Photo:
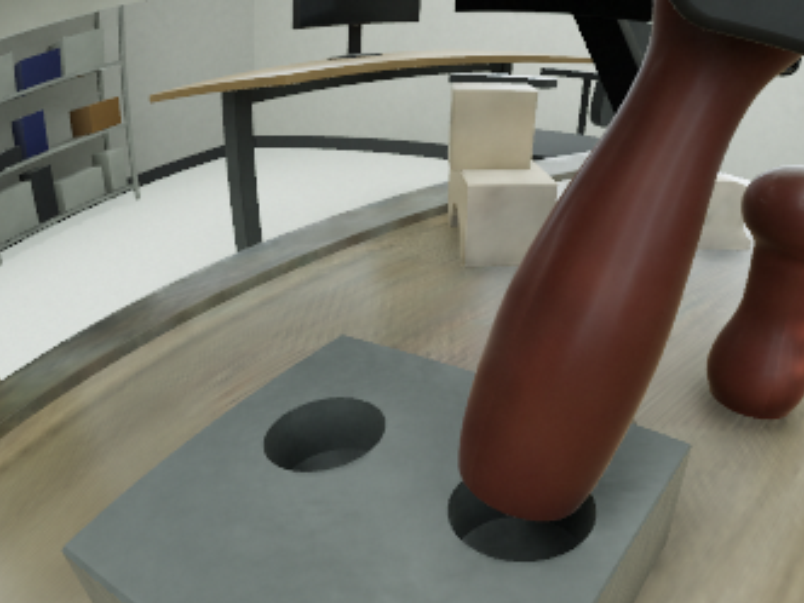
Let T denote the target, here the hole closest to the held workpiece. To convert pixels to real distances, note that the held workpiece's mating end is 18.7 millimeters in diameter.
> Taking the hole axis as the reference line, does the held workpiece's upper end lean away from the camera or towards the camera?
away
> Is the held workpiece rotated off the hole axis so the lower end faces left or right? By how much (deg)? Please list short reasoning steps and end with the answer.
Lower end at x=520, y=480
50 mm back along its center line: x=693, y=89
If it were straight, that would be at x=555, y=54
The difference has a component of 146.9 px right
At about 10.93 px/mm, that's 146.9 / 10.93 = 13.4 mm
Its upper end leans asin(13.4 / 50) = 16° that way, so its lower end points left
=> left, 16°
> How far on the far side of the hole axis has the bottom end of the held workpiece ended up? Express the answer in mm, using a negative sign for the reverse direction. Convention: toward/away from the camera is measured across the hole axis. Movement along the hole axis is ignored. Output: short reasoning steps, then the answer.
Lower end at x=520, y=480, hole at x=522, y=507
Gap along the axis ≈ 4.1 mm
Pushed straight in, it lands at x=519, y=505
Its miss has a component of 2.3 px away from the camera
Scale that way ≈ 5.12 px/mm
Offset = 2.3 / 5.12 = 0.4 mm
=> +0.4
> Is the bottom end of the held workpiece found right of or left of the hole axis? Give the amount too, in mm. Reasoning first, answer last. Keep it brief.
Lower end at x=520, y=480, hole at x=522, y=507
Gap along the axis ≈ 4.1 mm
Pushed straight in, it lands at x=519, y=505
Its miss has a component of 3.0 px left
Scale that way ≈ 7.67 px/mm
Offset = 3.0 / 7.67 = 0.4 mm
=> left, 0.4 mm
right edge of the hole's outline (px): x=596, y=510
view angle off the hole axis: 48°
